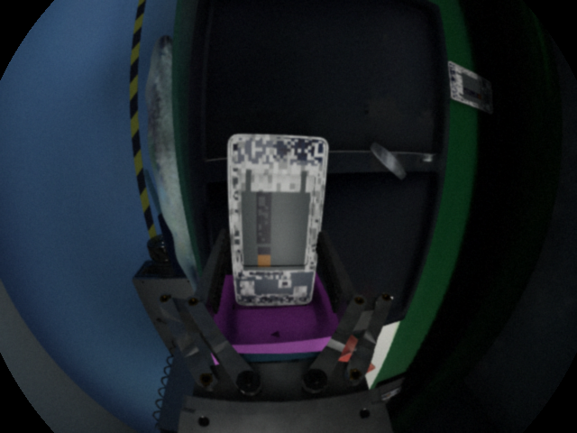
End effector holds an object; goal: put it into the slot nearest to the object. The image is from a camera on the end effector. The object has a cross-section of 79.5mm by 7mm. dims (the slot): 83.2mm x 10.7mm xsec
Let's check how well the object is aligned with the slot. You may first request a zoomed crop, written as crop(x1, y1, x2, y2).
crop(130, 60, 400, 330)
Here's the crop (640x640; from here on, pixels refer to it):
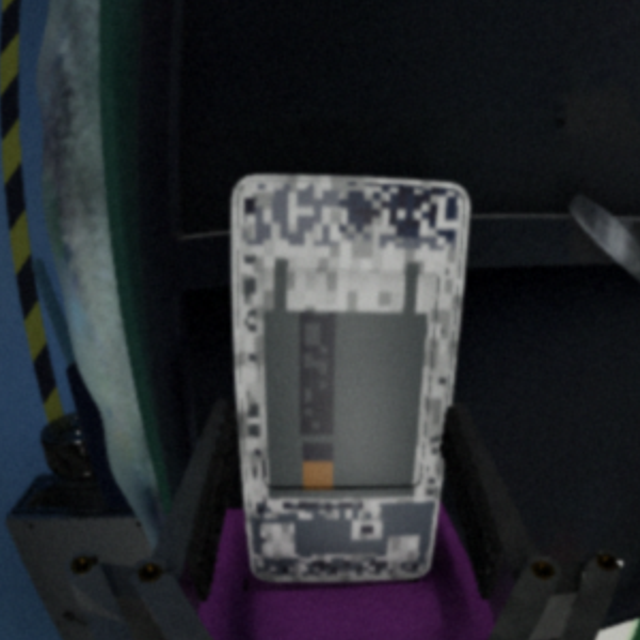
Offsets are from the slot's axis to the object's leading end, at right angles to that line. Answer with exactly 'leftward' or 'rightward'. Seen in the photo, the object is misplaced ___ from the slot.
rightward
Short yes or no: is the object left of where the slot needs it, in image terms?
No
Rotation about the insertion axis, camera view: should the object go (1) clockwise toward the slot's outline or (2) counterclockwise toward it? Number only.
2
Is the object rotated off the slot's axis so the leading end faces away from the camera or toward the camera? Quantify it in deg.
Away, 1 degree
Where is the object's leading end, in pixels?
(341, 577)
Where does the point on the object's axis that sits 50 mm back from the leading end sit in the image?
(342, 484)
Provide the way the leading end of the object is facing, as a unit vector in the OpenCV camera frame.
[-0.05, 0.94, 0.34]
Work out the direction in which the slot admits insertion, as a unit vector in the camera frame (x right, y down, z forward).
[-0.04, 0.94, 0.33]
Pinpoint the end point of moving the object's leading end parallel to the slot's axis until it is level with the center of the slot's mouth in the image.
(341, 580)
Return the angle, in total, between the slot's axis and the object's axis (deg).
1 degree
